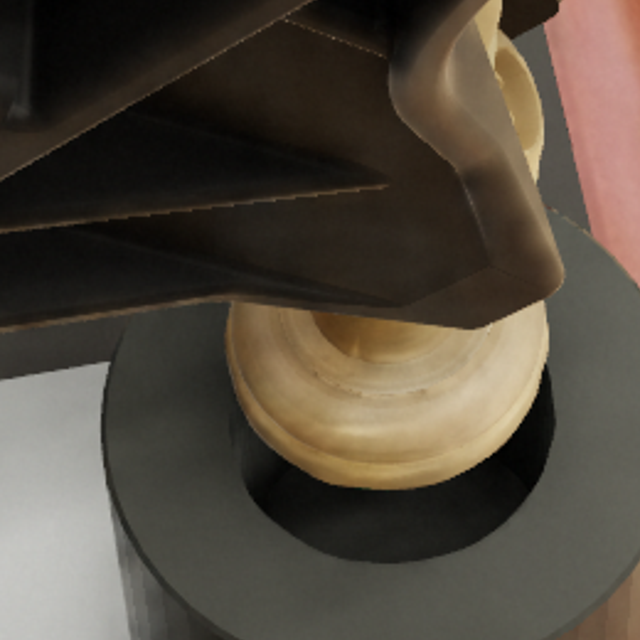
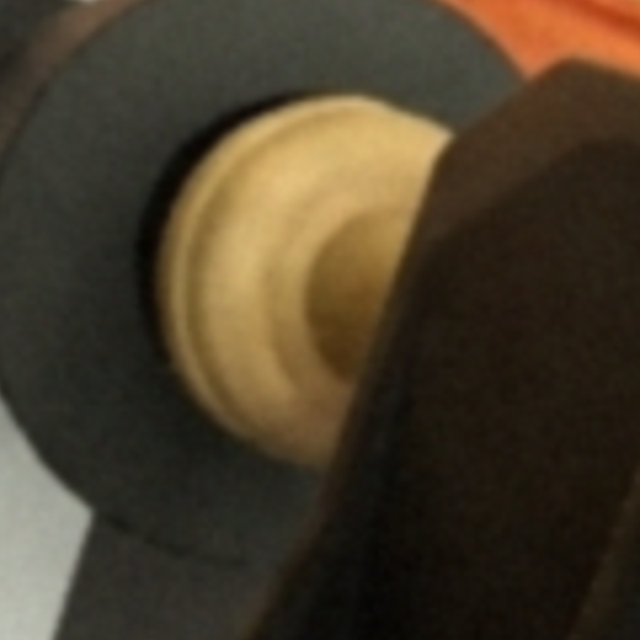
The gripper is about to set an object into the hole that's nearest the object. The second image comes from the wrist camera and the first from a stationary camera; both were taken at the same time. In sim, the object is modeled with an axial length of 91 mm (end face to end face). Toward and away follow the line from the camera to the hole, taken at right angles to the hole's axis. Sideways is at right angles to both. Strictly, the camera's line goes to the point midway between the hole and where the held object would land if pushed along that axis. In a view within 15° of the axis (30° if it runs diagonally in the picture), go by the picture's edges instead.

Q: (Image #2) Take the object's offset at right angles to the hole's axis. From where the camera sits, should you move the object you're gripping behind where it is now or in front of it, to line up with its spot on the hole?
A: Behind
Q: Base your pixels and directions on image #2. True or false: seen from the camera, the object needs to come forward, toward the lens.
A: False
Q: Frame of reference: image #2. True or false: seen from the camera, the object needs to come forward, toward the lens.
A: False
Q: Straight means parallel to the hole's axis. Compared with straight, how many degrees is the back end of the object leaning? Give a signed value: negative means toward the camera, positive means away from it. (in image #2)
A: +4.9°
